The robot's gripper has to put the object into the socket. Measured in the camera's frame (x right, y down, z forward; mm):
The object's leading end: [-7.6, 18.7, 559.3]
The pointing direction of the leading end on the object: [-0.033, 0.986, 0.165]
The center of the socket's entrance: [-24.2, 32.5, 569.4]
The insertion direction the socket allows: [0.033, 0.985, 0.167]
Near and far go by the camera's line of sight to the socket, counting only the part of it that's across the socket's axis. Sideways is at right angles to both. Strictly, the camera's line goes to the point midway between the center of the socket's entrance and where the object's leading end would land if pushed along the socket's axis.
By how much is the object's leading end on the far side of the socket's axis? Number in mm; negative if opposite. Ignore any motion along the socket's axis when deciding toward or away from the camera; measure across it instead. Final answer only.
-8.2
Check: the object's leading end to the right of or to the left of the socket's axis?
right
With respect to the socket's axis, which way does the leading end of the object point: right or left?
left
